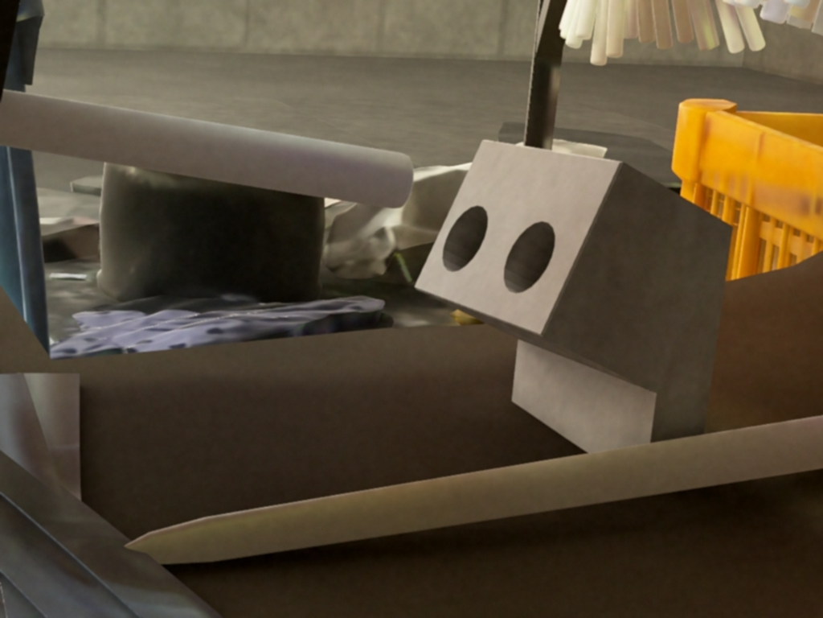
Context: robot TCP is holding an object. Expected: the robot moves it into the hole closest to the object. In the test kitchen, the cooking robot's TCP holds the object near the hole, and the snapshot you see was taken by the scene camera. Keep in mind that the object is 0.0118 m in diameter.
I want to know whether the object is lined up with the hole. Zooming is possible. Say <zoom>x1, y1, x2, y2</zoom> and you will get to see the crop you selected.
<zoom>260, 0, 690, 430</zoom>
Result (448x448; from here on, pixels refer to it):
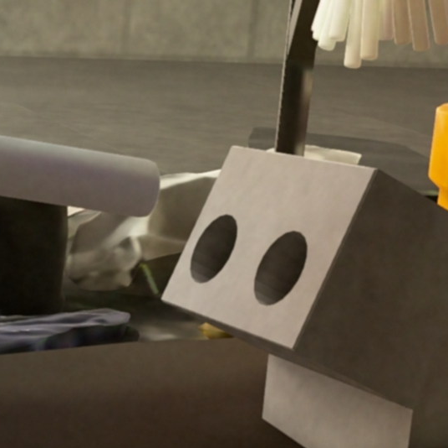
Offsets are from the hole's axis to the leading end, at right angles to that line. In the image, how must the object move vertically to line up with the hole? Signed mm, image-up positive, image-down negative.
-2.0 mm
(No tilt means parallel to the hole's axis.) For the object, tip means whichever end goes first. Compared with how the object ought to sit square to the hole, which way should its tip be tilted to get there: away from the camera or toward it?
Away from the camera
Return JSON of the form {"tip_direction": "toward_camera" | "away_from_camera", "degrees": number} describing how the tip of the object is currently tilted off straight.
{"tip_direction": "toward_camera", "degrees": 8}
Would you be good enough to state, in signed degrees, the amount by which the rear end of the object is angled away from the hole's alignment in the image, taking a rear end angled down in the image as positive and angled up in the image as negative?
+18°
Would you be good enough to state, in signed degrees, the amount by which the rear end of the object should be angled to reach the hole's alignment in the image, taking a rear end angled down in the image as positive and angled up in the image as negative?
-18°
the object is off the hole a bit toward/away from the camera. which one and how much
away, 1.3 mm
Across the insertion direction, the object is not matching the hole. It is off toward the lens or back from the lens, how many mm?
Back from the lens, 1.3 mm.
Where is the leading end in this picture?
[153, 190]
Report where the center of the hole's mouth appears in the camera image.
[280, 268]
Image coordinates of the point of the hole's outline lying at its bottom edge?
[260, 304]
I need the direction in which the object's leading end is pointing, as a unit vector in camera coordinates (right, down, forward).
[0.94, 0.13, 0.30]
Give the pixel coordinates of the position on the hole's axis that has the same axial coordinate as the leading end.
[151, 200]
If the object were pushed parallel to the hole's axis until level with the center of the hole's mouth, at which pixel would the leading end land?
[281, 258]
